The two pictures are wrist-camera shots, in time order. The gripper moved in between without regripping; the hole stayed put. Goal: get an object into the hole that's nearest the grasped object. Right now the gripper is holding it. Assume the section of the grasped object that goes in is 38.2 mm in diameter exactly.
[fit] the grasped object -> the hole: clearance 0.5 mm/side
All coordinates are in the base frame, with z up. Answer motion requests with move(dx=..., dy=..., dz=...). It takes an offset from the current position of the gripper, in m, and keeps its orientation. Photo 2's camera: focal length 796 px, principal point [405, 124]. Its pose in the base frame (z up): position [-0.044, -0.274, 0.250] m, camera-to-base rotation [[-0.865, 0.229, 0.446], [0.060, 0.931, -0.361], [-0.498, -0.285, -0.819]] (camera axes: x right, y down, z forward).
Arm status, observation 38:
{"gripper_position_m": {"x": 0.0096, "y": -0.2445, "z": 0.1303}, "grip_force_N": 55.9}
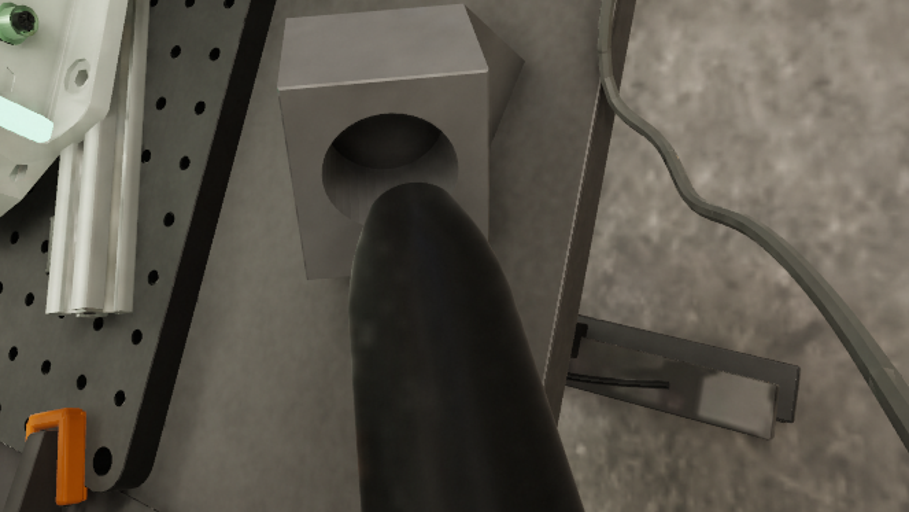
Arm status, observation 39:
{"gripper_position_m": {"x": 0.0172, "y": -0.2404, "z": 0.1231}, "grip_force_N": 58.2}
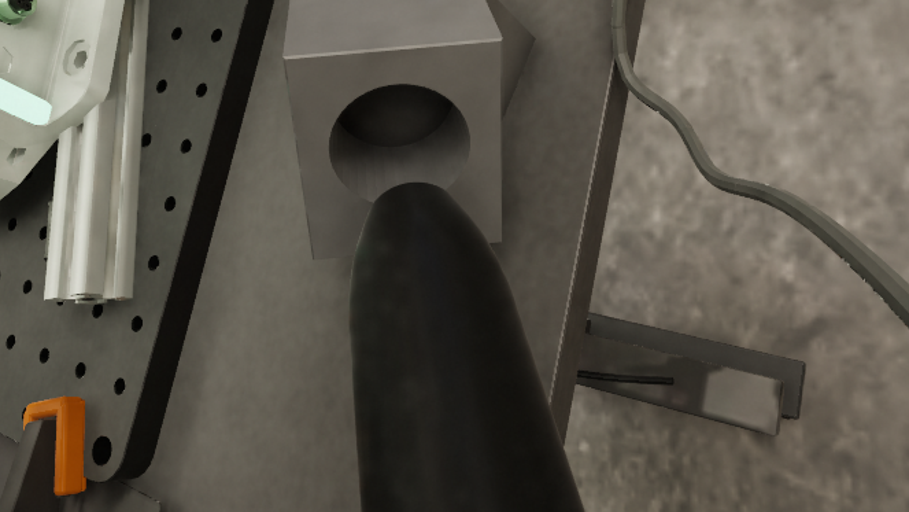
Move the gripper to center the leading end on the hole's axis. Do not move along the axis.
move(dx=-0.0041, dy=-0.0092, dz=0.0110)
